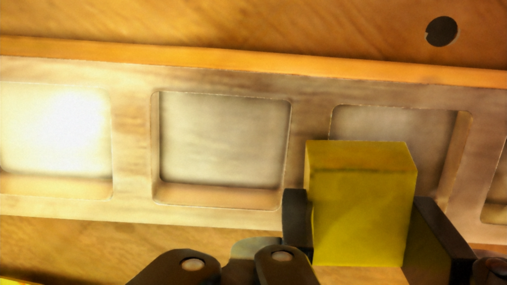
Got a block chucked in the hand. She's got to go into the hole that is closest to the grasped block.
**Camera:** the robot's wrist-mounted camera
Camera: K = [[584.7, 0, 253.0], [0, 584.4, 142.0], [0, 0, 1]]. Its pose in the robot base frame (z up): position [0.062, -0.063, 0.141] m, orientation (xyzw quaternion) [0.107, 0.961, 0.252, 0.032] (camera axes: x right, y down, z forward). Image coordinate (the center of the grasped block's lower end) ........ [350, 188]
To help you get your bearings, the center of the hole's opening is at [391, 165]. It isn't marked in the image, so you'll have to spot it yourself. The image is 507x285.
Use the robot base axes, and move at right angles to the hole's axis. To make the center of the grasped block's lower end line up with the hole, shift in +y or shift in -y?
-y

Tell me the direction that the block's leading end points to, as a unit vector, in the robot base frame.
[0.00, 0.03, -1.00]

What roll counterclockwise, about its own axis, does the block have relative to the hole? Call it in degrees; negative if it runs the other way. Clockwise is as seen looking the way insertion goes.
3

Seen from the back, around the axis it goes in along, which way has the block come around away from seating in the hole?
Counterclockwise

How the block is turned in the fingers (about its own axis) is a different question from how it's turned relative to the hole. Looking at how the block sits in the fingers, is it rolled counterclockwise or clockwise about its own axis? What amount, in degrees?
Counterclockwise, 3°

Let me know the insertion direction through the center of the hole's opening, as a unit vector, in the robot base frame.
[0.00, 0.00, -1.00]

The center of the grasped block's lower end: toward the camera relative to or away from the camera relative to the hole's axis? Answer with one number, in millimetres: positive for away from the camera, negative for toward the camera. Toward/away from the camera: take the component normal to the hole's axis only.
2

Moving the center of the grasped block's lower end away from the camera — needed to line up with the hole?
No

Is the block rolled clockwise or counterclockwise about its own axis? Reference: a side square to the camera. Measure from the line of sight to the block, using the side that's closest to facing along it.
Clockwise
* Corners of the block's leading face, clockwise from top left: [305, 139], [405, 140], [392, 233], [300, 232]
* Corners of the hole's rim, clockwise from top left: [333, 102], [473, 111], [442, 221], [316, 214]
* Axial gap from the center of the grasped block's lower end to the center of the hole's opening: 3 mm
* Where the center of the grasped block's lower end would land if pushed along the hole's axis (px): [349, 183]
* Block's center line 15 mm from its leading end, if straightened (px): [358, 219]
